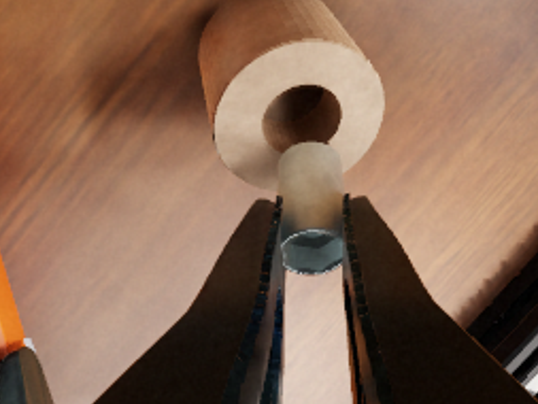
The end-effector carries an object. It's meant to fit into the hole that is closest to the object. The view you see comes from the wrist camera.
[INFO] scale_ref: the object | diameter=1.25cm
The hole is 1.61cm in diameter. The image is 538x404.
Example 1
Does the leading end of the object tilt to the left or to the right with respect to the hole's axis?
right

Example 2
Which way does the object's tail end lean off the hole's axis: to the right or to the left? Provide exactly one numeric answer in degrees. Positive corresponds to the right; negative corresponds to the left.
-15

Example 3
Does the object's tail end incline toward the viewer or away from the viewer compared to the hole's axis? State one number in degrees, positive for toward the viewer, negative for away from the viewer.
-3

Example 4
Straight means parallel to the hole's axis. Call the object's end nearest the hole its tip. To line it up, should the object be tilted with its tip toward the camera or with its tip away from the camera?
Tilt it 3° with its tip away from the camera.

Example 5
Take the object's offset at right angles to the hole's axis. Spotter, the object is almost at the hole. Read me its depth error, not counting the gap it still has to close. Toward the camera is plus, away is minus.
-7.7 mm

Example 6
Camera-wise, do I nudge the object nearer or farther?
nearer

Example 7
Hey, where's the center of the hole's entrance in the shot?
(302, 120)

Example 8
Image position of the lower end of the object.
(309, 163)

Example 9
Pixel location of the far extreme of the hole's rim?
(315, 150)

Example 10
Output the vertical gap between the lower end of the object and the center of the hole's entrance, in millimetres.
3.3

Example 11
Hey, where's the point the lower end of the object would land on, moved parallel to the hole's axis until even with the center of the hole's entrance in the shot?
(305, 153)
